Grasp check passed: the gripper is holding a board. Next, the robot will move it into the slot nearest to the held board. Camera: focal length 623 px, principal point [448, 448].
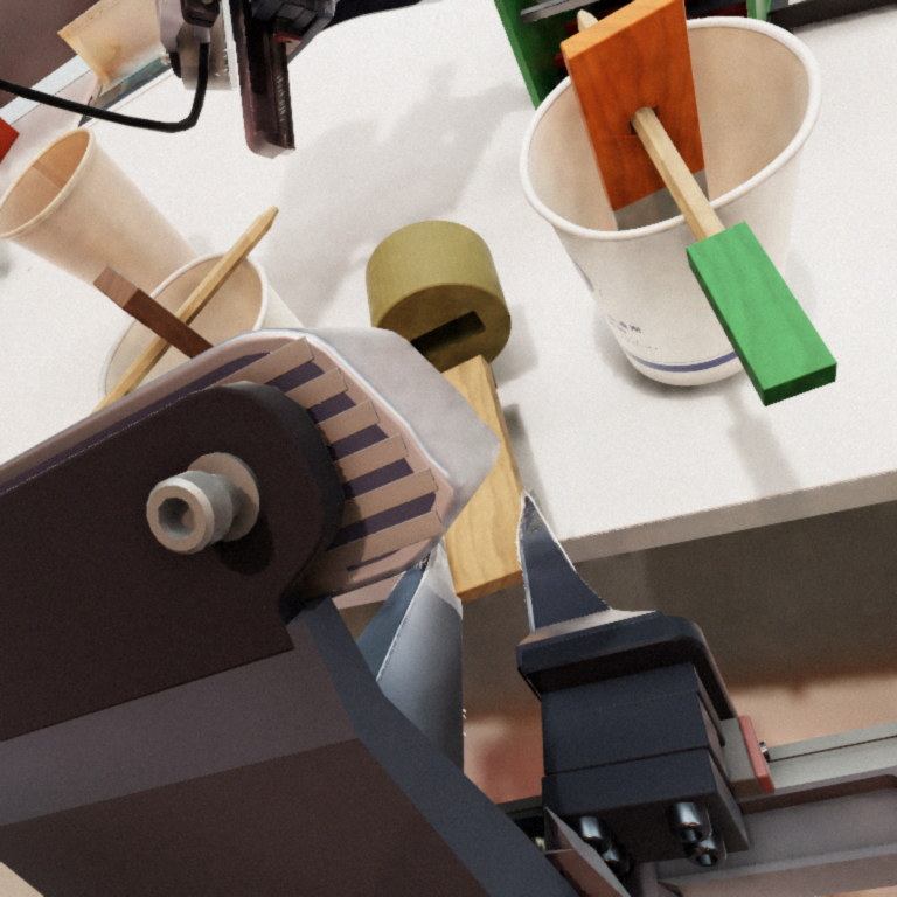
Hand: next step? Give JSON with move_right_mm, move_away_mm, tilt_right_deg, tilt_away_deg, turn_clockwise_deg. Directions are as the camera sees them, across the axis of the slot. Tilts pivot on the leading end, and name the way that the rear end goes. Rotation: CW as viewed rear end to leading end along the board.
{"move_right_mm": -0.5, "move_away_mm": -6.3, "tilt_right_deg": 0, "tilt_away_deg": 2, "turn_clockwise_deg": 1}
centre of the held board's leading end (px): [452, 375]
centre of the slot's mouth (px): [443, 338]
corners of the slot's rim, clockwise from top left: [398, 346], [473, 309], [487, 330], [415, 364]
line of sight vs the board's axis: 48°
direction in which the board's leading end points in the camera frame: [-0.16, -0.79, 0.59]
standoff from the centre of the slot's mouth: 12.5 mm
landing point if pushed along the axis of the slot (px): [447, 349]
